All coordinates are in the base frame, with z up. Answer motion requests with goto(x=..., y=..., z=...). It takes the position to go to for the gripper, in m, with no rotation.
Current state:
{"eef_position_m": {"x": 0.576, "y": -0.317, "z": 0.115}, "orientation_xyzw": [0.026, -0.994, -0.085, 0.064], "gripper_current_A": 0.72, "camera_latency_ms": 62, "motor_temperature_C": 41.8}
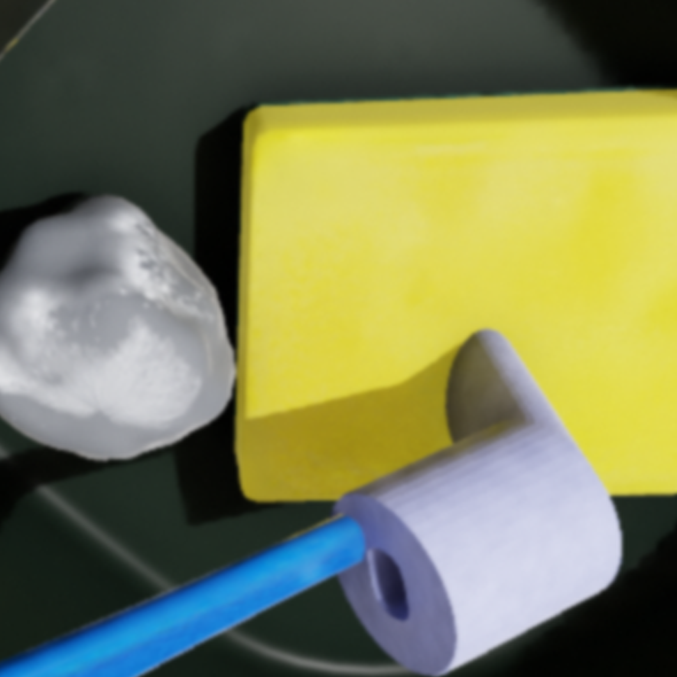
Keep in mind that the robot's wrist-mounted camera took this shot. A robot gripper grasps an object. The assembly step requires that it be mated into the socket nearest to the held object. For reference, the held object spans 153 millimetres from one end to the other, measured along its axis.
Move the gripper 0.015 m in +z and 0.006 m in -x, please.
goto(x=0.570, y=-0.317, z=0.130)
